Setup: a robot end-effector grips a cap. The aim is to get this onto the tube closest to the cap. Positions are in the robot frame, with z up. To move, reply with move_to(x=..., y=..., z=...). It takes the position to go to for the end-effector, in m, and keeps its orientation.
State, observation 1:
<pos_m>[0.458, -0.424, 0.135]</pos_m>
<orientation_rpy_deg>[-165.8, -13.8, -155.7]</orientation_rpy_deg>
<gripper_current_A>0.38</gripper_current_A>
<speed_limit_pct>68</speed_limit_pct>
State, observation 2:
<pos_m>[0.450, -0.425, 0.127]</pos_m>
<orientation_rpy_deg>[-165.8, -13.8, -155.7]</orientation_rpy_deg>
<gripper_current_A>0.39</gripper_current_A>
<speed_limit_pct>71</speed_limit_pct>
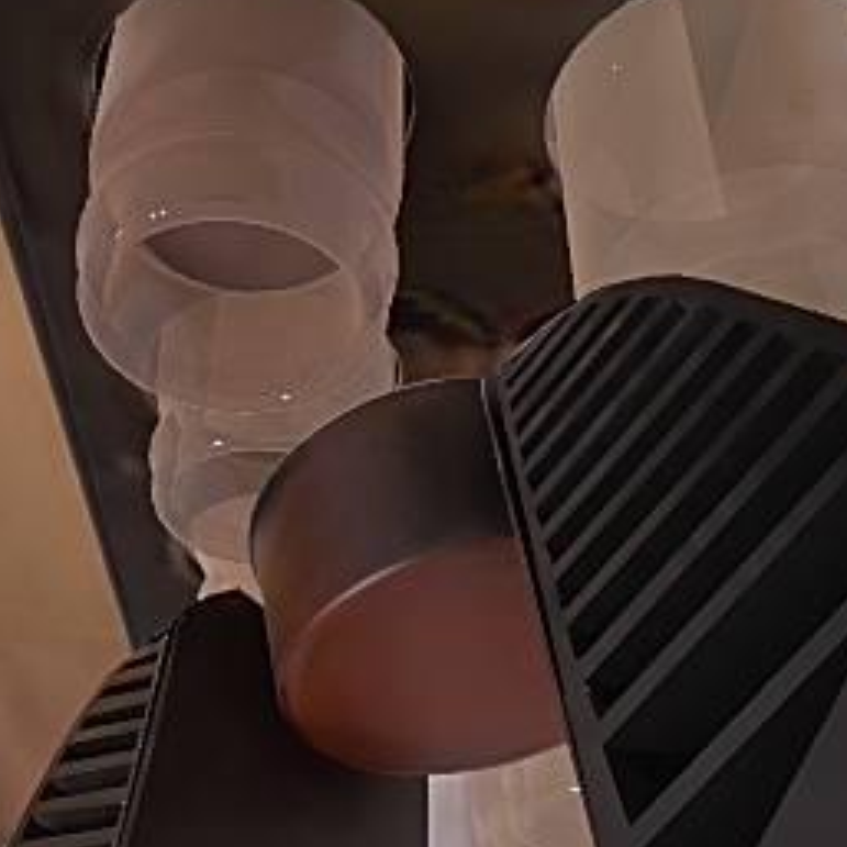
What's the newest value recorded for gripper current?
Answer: 0.39 A
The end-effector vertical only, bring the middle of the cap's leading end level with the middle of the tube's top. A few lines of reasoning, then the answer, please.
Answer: Now at [0.450, -0.425, 0.127]
Move by [0.000, 0.000, -0.015]
x: 0.450 + 0.000 = 0.450
y: -0.425 + 0.000 = -0.425
z: 0.127 - 0.015 = 0.112
Final answer: move_to(x=0.450, y=-0.425, z=0.112)
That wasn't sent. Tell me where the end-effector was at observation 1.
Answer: [0.458, -0.424, 0.135]
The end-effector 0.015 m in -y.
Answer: move_to(x=0.450, y=-0.440, z=0.127)
